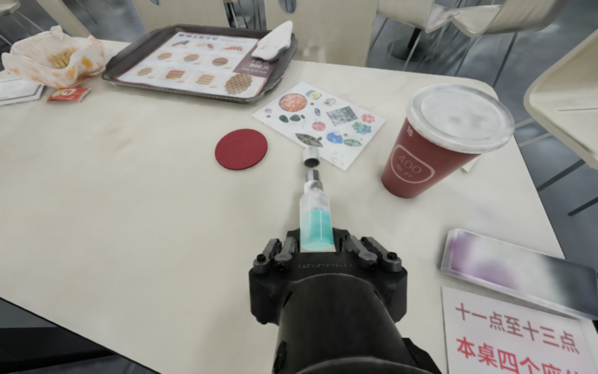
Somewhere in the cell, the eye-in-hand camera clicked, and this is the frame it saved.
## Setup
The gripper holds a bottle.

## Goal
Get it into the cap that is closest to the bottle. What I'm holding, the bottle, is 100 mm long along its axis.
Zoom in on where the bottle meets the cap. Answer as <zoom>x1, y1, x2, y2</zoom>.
<zoom>260, 120, 360, 220</zoom>
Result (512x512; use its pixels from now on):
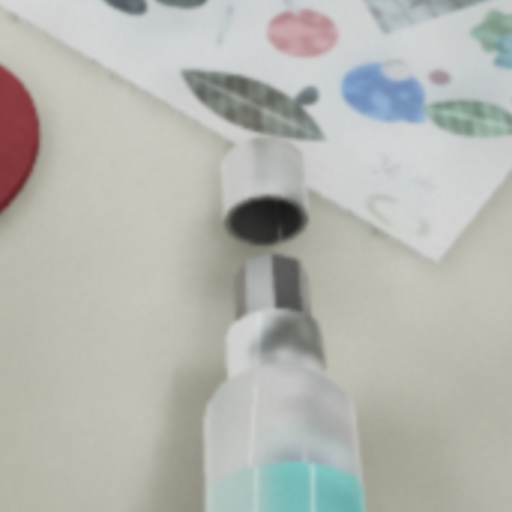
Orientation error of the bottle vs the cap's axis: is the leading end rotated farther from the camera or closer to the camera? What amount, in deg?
farther, 5 degrees
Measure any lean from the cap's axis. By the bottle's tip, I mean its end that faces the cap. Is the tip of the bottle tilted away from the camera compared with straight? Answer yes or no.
yes
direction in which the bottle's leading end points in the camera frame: [-0.01, -0.83, 0.56]
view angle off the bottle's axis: 52 degrees
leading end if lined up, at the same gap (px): [270, 302]
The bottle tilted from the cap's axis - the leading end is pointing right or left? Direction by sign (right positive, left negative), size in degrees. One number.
0
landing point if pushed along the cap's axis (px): [266, 193]
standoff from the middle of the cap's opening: 28 mm
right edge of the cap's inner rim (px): [302, 219]
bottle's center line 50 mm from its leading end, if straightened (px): [280, 448]
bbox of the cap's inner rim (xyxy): [230, 198, 302, 242]
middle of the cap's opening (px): [266, 221]
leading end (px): [271, 276]
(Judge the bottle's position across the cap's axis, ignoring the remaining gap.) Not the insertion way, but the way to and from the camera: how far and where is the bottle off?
13 mm too close to the camera
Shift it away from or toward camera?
Away
